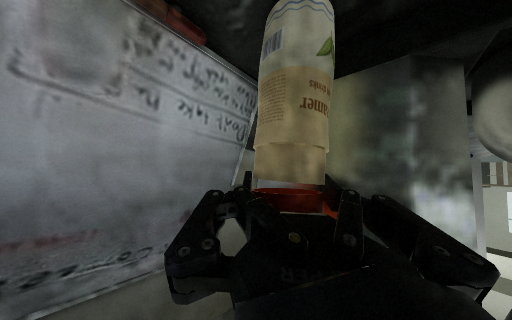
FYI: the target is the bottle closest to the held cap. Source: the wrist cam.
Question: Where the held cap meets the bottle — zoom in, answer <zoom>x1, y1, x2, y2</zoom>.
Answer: <zoom>210, 140, 360, 290</zoom>
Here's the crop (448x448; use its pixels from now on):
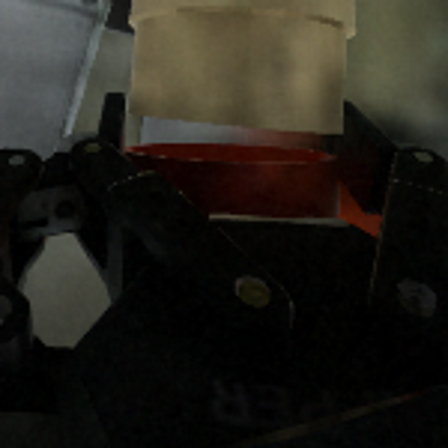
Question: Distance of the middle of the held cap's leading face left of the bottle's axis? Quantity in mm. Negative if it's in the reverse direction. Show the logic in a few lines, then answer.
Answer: Leading end at (225,150), bottle at (228,122)
Gap along the axis ≈ 10.6 mm
Pushed straight on, it lands at (227,120)
Its miss has a component of 1.4 px left
Scale that way ≈ 2.94 px/mm
Offset = 1.4 / 2.94 = 0.5 mm
Final answer: 0.5
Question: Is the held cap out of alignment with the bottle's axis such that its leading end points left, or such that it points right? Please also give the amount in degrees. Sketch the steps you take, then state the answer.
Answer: Leading end at (225,150)
20 mm back along its center line: (225,207)
If it were straight, that would be at (221,207)
The difference has a component of 3.6 px right
At about 2.89 px/mm, that's 3.6 / 2.89 = 1.2 mm
Its tail end leans asin(1.2 / 20) = 3° that way, so its leading end points left
Final answer: left, 3°
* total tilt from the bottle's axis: 4°
